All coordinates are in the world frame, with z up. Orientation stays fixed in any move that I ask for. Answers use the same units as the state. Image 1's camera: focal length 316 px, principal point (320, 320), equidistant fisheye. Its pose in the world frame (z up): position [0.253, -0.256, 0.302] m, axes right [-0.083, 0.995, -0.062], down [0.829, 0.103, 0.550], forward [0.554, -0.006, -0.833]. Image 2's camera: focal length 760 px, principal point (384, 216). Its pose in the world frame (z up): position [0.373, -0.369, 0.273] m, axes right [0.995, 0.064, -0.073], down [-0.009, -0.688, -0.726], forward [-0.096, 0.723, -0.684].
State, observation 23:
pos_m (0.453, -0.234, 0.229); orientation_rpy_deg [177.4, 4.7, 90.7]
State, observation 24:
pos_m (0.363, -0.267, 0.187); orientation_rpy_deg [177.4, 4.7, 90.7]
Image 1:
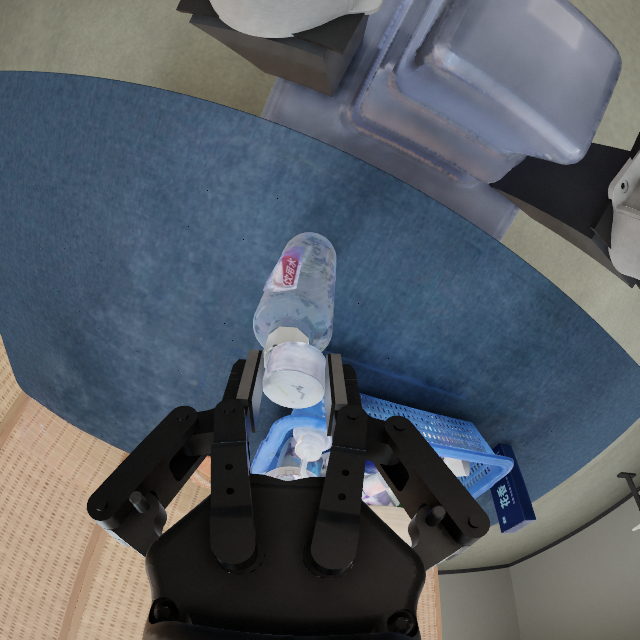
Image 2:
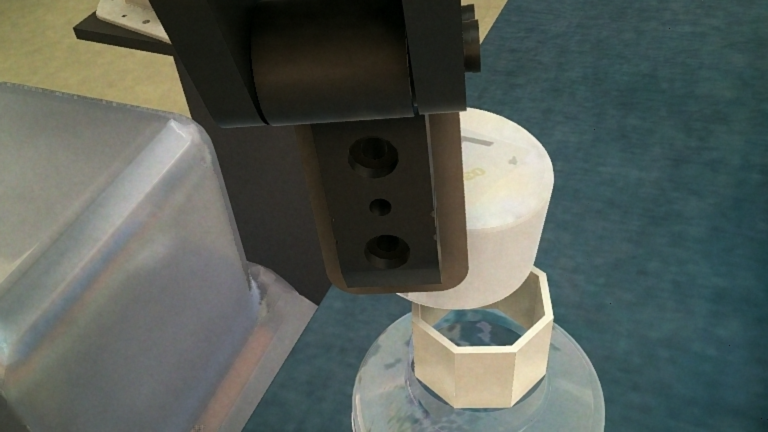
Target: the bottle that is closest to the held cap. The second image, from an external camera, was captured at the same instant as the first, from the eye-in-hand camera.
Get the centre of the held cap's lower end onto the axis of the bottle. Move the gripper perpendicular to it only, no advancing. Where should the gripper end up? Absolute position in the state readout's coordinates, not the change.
(0.369, -0.275, 0.187)

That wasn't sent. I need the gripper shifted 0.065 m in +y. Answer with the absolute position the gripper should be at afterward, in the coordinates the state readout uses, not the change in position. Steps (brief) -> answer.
Now at (0.363, -0.267, 0.187)
Move by (0.000, 0.065, 0.000)
x: 0.363 + 0.000 = 0.363
y: -0.267 + 0.065 = -0.202
z: 0.187 + 0.000 = 0.187
Answer: (0.363, -0.202, 0.187)

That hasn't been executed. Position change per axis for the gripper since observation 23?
(-0.090, -0.033, -0.042)
